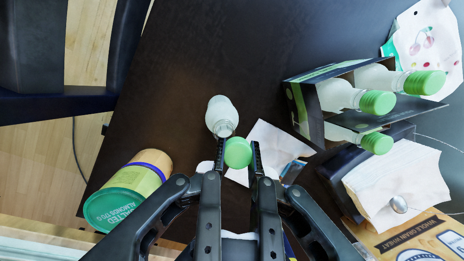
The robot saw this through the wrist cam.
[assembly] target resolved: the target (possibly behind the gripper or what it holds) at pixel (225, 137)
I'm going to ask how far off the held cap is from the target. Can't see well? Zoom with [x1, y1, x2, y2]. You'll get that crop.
[190, 110, 290, 210]
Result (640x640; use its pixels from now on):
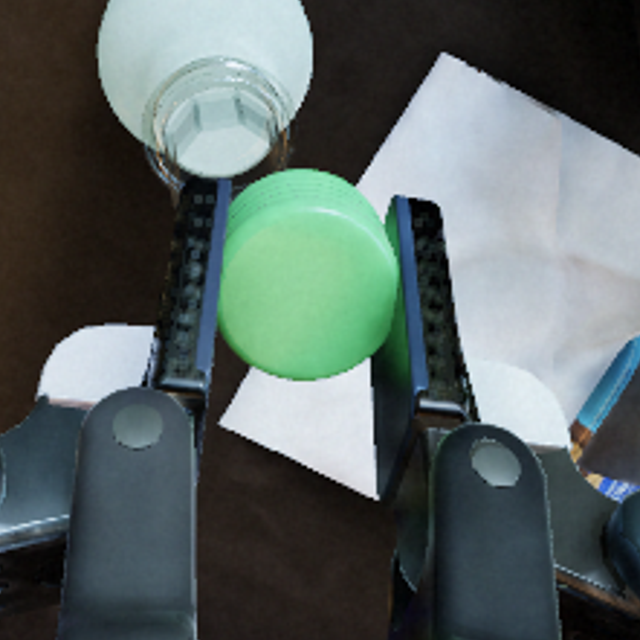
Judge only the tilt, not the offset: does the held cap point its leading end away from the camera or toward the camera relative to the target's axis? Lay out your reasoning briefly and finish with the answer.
If it were straight, the held cap would be seen about 29° from end-on
It's seen about 20° from end-on
Its tail end leans 29 - 20 = 9° toward the camera, so its leading end points away from the camera
So: away
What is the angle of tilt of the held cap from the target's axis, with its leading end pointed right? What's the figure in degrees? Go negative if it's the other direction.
4
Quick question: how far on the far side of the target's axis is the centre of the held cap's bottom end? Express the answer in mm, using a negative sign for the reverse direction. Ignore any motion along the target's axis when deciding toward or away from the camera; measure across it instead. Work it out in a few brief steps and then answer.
Leading end at (299, 250), target at (228, 176)
Gap along the axis ≈ 14.7 mm
Pushed straight on, it lands at (287, 208)
Its miss has a component of 45.1 px away from the camera
Scale that way ≈ 5.66 px/mm
Offset = 45.1 / 5.66 = 8.0 mm
So: 8.0
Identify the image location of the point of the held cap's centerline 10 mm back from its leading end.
(303, 275)
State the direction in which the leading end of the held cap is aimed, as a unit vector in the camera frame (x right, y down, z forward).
[-0.02, -0.21, 0.98]
